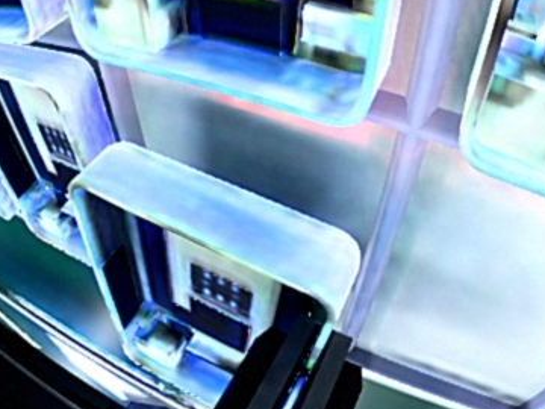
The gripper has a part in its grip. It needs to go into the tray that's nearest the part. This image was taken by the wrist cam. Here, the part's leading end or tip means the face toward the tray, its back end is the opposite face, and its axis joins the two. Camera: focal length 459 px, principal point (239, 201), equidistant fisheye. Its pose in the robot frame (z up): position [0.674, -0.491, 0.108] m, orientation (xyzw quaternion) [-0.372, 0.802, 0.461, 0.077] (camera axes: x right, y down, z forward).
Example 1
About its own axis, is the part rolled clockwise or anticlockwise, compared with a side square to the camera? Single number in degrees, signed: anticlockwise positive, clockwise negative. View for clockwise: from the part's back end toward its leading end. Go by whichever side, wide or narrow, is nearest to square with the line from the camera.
14

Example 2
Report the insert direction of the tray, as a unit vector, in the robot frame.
[0.00, 0.00, -1.00]

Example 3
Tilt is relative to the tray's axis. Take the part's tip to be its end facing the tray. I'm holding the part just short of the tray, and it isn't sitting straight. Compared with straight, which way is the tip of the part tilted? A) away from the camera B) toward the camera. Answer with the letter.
A

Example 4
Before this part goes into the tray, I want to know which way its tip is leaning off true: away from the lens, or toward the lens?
Away from the lens

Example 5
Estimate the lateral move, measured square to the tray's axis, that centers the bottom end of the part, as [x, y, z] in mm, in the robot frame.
[6.4, -3.5, 0.0]

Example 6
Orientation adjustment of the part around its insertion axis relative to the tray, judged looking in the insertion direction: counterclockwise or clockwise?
counterclockwise

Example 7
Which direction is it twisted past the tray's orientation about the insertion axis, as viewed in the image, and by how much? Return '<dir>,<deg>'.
clockwise,5

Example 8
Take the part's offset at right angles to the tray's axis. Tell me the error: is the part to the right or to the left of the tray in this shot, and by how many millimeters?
To the right, 4.8 millimeters

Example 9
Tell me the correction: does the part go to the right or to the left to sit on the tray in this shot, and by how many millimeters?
To the left, 4.8 millimeters

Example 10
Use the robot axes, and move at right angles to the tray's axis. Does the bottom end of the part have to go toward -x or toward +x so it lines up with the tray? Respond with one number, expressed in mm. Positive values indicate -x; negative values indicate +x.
-6.4

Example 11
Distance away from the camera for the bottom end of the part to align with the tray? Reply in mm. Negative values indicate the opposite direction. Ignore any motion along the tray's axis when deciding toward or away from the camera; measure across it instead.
-5.5

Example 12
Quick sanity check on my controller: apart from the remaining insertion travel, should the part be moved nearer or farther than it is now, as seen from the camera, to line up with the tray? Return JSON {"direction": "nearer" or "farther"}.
{"direction": "nearer"}
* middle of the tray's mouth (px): (243, 237)
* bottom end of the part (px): (223, 298)
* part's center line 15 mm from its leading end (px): (199, 335)
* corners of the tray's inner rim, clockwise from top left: (101, 54), (405, 132), (337, 356), (170, 283)
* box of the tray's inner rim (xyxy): [101, 54, 405, 356]
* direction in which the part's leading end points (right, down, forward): [0.46, -0.64, 0.61]
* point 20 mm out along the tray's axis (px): (213, 285)
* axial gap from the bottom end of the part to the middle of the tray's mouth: 19.5 mm
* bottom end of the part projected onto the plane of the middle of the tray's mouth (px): (251, 252)
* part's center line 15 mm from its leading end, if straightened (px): (199, 336)
